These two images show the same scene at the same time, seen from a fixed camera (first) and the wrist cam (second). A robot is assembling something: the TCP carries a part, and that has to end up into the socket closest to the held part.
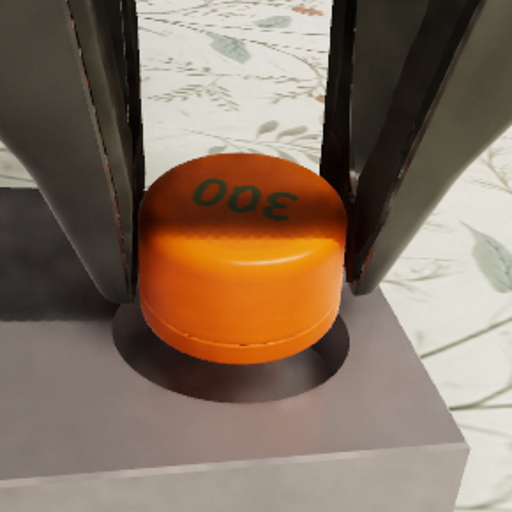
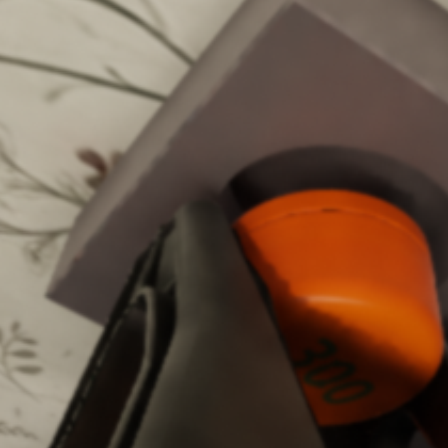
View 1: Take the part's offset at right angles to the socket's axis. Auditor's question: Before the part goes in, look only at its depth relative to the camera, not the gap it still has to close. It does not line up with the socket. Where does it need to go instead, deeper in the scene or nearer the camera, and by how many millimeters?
Nearer the camera, 1.9 mm

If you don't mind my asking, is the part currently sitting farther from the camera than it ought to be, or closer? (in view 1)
farther

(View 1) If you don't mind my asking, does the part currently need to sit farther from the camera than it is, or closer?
closer

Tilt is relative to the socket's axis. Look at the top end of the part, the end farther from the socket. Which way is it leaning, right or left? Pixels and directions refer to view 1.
Left

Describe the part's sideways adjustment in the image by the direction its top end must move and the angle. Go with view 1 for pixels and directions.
Right, 3.1°

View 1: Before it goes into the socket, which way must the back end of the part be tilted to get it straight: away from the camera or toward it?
The back end must be tilted 9.3° away from the camera.

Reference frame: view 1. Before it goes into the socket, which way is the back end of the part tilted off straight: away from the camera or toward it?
The back end is tilted 9.3° toward the camera.

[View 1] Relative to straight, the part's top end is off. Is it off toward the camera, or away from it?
toward
